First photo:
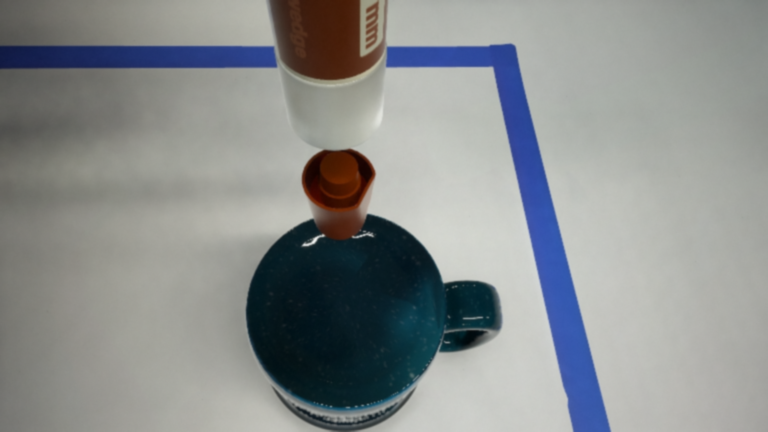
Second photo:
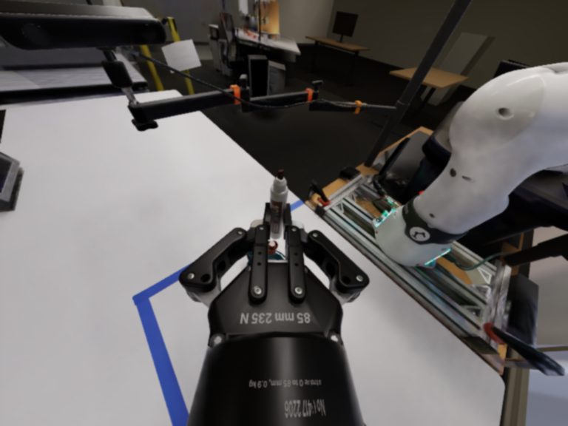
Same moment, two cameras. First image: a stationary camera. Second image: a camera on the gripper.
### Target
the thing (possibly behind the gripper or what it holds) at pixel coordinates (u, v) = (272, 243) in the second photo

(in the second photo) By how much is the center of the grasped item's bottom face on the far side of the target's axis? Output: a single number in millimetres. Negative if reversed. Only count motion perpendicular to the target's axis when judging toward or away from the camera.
2.2
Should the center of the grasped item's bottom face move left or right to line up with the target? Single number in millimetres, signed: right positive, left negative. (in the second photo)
-3.4
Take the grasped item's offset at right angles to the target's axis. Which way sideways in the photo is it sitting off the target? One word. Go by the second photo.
right
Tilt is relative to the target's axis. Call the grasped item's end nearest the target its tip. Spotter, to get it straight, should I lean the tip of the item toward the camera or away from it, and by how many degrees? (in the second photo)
Toward the camera, 3°
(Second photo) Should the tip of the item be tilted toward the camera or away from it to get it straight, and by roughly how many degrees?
Toward the camera, 3°
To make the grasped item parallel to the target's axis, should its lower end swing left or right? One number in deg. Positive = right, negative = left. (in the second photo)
-1
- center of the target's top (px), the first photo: (339, 167)
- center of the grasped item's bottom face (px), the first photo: (335, 112)
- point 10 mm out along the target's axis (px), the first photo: (338, 143)
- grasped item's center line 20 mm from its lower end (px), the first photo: (329, 25)
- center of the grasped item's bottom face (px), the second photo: (275, 233)
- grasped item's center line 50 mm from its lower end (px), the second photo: (277, 213)
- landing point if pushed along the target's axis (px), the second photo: (274, 242)
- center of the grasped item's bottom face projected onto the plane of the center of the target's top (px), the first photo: (336, 181)
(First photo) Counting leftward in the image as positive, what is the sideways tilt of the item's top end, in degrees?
2°
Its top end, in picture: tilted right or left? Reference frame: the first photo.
left
